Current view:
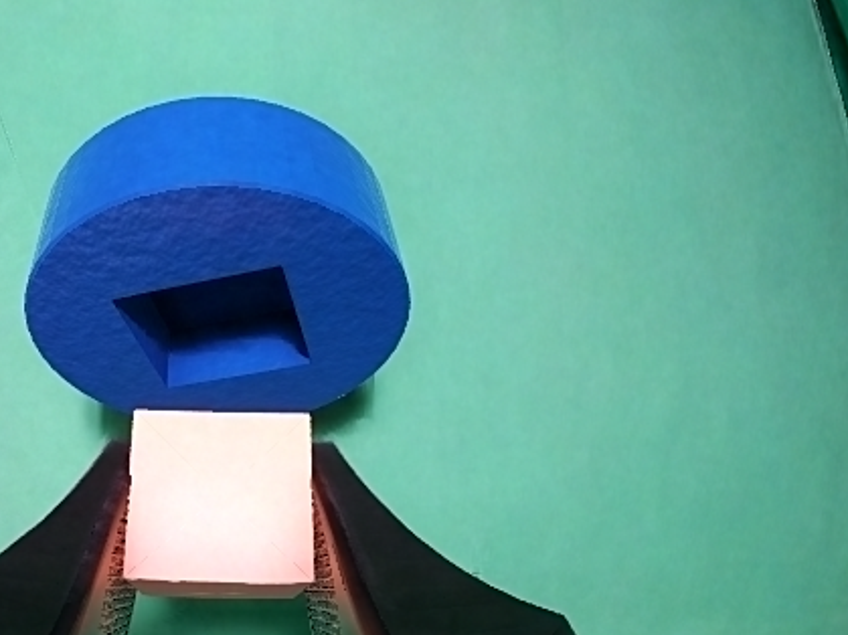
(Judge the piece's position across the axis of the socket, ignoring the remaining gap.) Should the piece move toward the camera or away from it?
away
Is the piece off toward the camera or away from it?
toward
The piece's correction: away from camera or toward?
Away from the camera.
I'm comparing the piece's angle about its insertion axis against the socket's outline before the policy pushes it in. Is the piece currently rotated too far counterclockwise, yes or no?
No.
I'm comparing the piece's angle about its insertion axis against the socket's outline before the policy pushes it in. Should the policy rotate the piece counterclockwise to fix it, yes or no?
Yes.
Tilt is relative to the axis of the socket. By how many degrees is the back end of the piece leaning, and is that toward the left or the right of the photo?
2°, toward the left.
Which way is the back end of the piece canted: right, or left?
It's canted left.
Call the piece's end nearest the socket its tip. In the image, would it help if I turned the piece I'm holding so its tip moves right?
No
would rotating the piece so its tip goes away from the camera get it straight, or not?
yes
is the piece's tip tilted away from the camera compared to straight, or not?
no
